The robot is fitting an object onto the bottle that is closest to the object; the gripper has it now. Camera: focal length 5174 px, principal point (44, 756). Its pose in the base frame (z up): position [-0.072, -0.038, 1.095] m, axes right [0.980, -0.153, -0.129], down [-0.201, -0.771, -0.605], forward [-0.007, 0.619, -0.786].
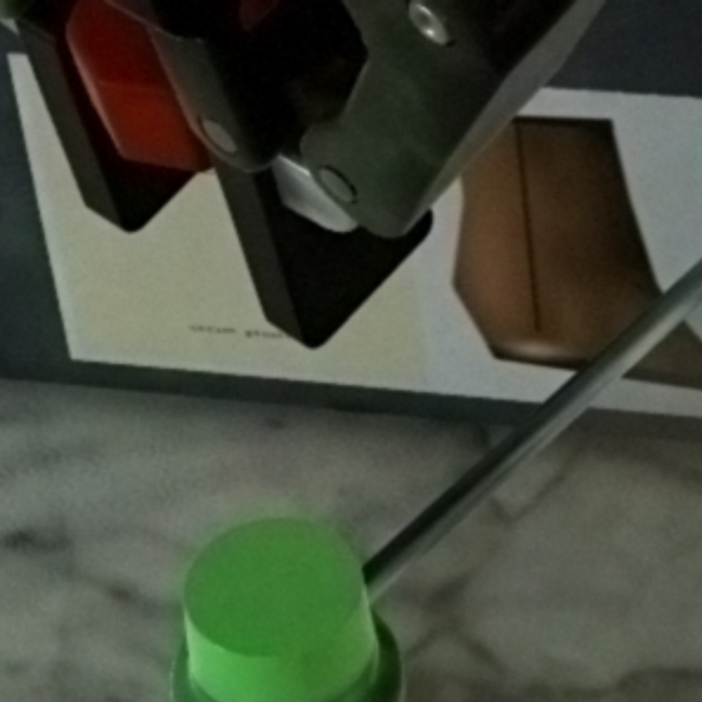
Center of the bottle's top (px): (272, 586)
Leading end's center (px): (200, 79)
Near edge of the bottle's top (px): (283, 657)
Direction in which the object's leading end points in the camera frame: [0.26, 0.48, 0.84]
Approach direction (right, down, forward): [0.13, 0.61, 0.79]
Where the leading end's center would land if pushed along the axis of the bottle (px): (269, 540)

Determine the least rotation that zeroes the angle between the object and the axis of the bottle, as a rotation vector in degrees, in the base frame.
[-6, 9, 0]

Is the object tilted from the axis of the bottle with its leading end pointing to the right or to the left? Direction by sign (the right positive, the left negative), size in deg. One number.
8

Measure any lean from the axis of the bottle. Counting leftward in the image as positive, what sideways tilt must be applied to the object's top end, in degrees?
-8°

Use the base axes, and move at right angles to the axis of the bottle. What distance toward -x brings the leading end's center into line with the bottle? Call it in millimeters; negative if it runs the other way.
0.9

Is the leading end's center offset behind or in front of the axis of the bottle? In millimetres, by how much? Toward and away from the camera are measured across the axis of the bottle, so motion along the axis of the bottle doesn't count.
7.3 mm behind

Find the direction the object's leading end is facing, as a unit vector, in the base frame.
[0.15, 0.11, -0.98]

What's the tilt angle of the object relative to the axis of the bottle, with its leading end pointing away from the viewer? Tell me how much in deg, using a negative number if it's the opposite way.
7

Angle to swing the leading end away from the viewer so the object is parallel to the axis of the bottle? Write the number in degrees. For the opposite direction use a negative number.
-7
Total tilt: 11°
